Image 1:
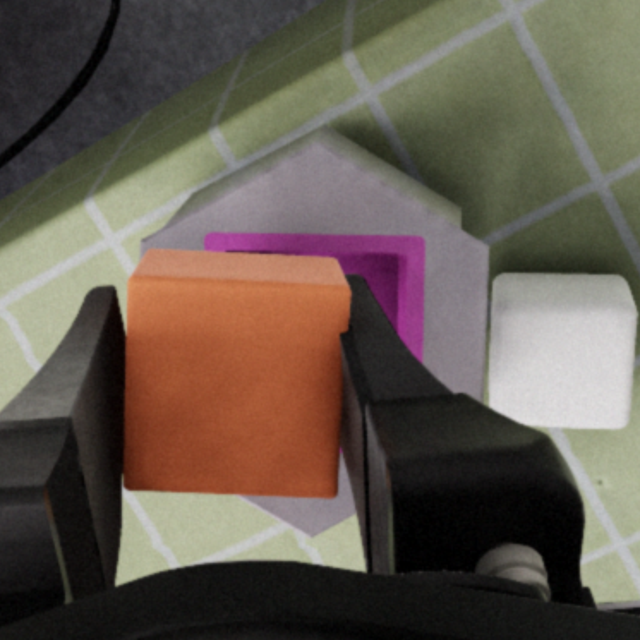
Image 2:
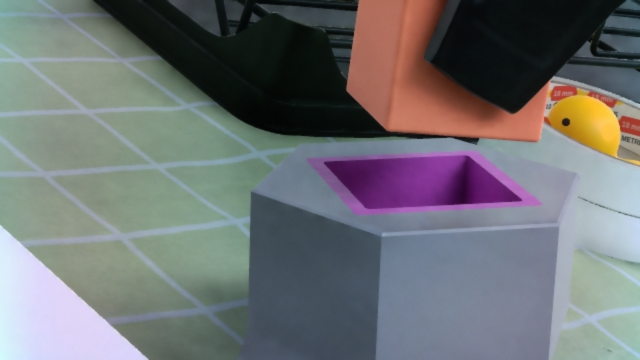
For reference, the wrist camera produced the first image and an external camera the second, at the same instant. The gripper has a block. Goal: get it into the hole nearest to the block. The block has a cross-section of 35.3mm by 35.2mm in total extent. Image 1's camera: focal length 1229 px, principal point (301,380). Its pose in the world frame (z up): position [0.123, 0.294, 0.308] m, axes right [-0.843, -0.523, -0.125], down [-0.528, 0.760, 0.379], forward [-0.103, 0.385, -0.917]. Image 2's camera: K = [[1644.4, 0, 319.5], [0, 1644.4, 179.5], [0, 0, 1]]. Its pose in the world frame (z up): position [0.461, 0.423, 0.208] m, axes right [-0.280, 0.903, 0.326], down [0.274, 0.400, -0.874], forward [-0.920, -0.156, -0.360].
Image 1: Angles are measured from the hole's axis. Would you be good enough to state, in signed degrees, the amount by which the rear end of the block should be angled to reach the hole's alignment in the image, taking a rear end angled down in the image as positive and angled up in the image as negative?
-6°
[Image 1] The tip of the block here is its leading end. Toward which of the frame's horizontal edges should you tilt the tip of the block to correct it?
Toward the bottom edge
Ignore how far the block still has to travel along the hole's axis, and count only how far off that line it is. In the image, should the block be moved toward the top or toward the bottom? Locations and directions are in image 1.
Bottom
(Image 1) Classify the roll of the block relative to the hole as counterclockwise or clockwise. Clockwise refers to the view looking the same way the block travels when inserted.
Clockwise
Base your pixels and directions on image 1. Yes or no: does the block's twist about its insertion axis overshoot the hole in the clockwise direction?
Yes
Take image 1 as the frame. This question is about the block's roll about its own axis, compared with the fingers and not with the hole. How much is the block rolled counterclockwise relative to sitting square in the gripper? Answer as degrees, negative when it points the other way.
-7
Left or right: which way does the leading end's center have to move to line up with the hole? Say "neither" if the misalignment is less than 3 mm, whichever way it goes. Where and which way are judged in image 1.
Right
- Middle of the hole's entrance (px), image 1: (313,344)
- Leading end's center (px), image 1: (238,345)
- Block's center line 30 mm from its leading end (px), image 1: (236,383)
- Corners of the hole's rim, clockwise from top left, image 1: (222,250), (408,253), (403,436), (220,434)
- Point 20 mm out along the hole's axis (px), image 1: (319,355)
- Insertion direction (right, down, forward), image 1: [-0.04, -0.13, 0.99]
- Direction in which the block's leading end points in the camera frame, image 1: [-0.04, -0.23, 0.97]
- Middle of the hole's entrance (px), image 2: (420,180)
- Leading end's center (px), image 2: (439,117)
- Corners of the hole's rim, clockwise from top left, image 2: (322,161), (467,155), (524,201), (366,209)
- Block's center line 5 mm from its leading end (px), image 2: (443,95)
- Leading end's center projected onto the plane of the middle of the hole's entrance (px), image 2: (434,200)
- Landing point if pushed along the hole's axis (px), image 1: (239,336)
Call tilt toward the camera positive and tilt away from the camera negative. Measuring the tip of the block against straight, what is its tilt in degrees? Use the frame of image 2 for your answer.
+2°
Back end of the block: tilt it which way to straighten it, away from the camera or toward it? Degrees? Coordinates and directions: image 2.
Toward the camera, 2°
